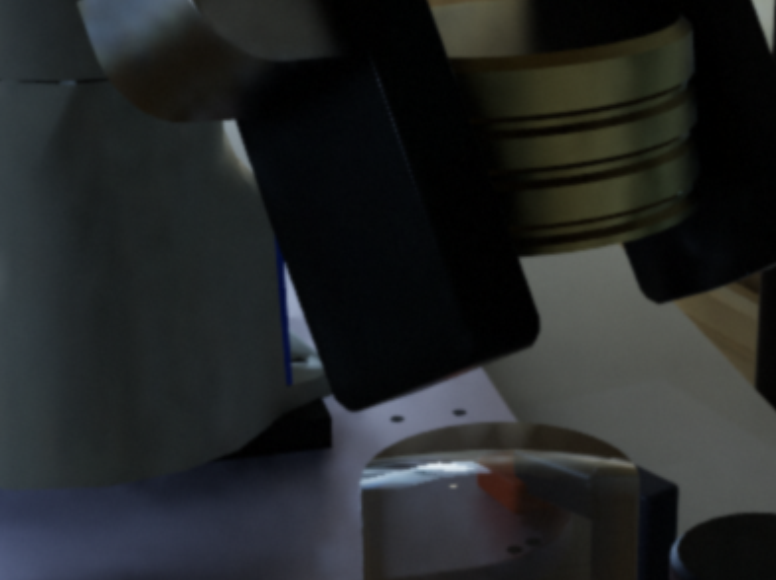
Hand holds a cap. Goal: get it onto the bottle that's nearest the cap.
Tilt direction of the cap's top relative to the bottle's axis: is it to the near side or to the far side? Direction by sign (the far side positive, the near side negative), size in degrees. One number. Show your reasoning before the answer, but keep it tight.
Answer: If it were straight, the cap would be seen about 72° from end-on
It's seen about 75° from end-on
Its top leans 75 - 72 = 3° to the far side, so its lower end points to the near side
Answer: +3
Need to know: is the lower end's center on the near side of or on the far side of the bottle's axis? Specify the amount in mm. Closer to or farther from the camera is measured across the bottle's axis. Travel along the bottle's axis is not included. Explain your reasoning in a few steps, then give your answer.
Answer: Lower end at [528, 210], bottle at [500, 478]
Gap along the axis ≈ 22.6 mm
Pushed straight on, it lands at [526, 440]
Its miss has a component of 37.8 px to the far side
Scale that way ≈ 4.67 px/mm
Offset = 37.8 / 4.67 = 8.1 mm
Answer: far side, 8.1 mm
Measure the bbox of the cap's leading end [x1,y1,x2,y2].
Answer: [352, 167, 701, 260]
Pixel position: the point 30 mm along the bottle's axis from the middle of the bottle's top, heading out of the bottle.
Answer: [501, 155]
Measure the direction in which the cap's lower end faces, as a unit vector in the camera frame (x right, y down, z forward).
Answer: [0.05, 0.94, 0.33]
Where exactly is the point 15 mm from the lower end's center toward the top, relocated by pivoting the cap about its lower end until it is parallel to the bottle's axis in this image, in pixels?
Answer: [529, 44]
